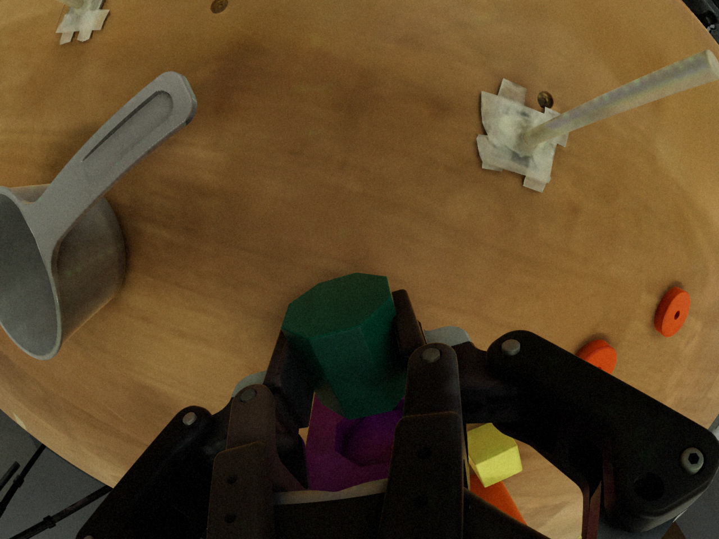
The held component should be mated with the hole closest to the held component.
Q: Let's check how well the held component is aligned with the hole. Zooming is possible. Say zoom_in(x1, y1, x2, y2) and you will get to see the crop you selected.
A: zoom_in(280, 270, 540, 530)
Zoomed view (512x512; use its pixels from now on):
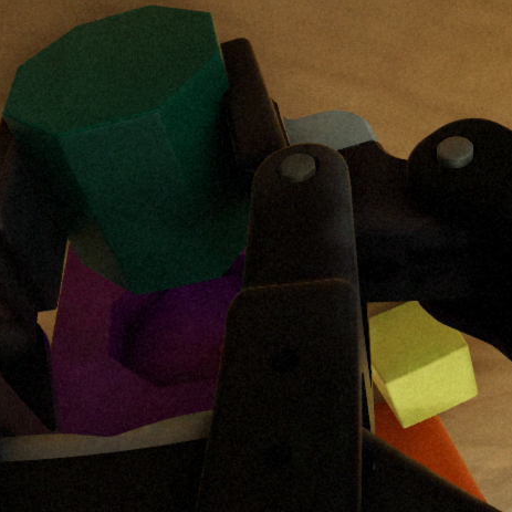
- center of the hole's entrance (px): x=193, y=311
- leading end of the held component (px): x=173, y=218
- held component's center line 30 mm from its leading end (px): x=125, y=98
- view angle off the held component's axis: 48.2 degrees
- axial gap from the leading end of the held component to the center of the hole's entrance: 23 mm
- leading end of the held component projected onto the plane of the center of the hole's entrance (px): x=204, y=293
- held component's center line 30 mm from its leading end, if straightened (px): x=122, y=92
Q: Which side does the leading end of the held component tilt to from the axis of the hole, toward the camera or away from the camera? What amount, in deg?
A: away, 4.5 degrees
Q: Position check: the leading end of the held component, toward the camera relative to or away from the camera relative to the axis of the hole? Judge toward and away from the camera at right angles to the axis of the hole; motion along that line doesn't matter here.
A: away
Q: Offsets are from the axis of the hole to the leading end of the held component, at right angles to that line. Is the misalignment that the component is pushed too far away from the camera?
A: Yes
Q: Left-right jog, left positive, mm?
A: 4 mm
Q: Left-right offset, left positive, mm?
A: -4 mm
